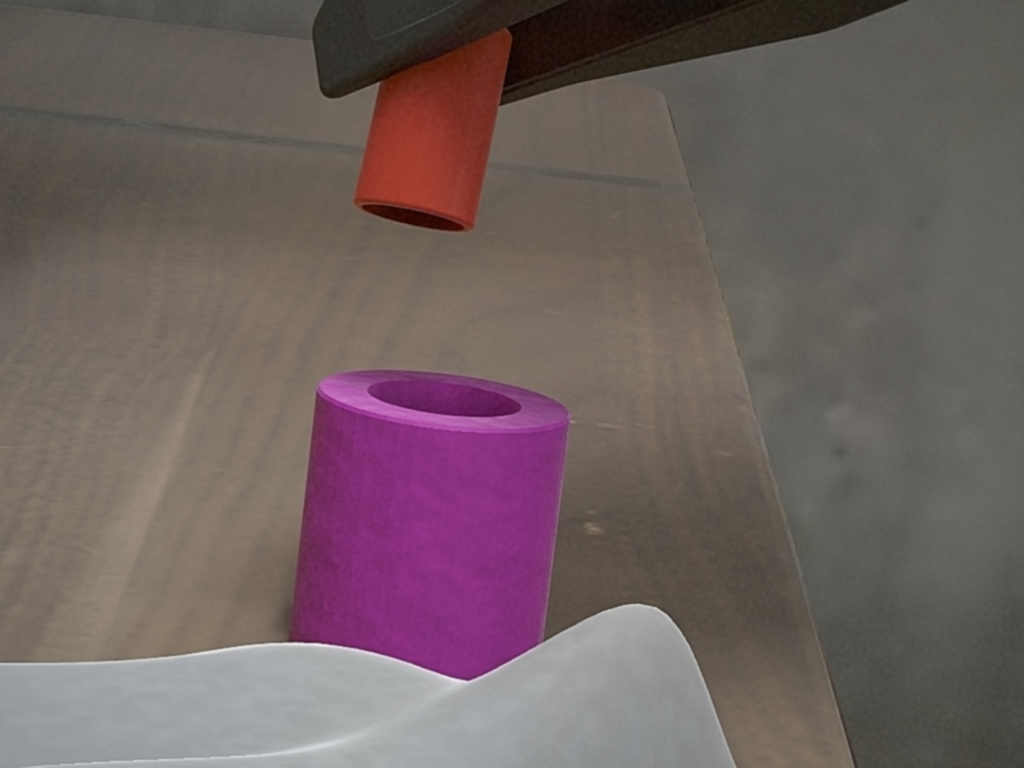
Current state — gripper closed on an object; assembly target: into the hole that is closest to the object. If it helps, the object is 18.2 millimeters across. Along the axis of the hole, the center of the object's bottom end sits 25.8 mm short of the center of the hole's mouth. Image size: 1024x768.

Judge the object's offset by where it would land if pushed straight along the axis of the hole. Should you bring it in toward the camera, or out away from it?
In toward the camera
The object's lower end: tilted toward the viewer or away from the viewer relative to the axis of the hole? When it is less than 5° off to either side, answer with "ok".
toward
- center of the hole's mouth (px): (444, 398)
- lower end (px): (413, 217)
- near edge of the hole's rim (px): (442, 414)
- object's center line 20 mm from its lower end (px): (441, 85)
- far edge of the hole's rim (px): (445, 383)
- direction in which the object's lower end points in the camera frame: [-0.21, 0.97, -0.11]
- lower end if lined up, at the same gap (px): (464, 226)
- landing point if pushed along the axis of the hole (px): (393, 389)
